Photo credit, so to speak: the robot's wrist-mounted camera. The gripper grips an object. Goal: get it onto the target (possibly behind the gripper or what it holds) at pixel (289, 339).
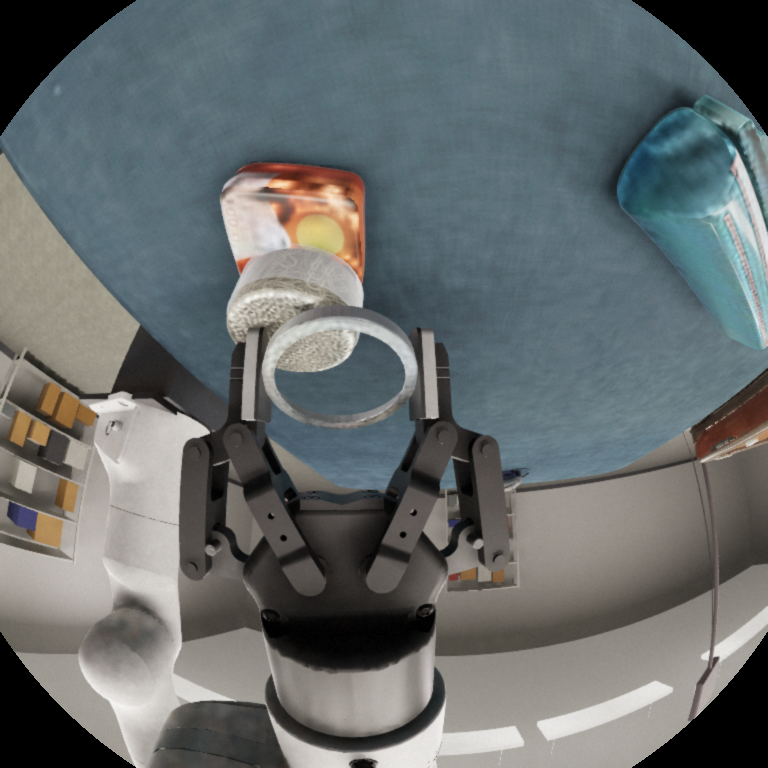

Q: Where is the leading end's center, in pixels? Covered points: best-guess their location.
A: x=339, y=369

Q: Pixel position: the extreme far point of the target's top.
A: x=287, y=372

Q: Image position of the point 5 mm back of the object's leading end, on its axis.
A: x=339, y=378

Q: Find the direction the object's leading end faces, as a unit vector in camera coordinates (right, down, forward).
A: [-0.10, -0.72, 0.69]

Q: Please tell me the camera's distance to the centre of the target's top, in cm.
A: 13.4 cm

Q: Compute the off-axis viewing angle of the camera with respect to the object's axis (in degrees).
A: 44

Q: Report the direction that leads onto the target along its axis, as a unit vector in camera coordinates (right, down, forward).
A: [0.03, -0.87, 0.48]

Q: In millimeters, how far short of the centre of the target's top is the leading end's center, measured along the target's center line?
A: 9.5 mm

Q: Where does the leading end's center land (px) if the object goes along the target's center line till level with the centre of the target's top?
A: x=342, y=350

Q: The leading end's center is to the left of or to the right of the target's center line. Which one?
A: right

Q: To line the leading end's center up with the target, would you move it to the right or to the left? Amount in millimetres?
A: 23.1 mm left

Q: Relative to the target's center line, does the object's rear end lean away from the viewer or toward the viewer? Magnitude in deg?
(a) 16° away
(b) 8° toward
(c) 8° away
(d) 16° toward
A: d

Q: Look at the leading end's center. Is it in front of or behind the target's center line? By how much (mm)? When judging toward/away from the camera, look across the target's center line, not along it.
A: 1.5 mm behind

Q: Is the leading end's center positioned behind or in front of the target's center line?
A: behind

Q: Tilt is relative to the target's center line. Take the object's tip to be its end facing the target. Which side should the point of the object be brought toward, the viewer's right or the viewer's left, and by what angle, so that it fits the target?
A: The viewer's right, 3°

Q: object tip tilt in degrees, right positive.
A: -3

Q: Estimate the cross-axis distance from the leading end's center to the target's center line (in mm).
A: 23.1

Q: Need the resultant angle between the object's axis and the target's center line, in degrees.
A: 16
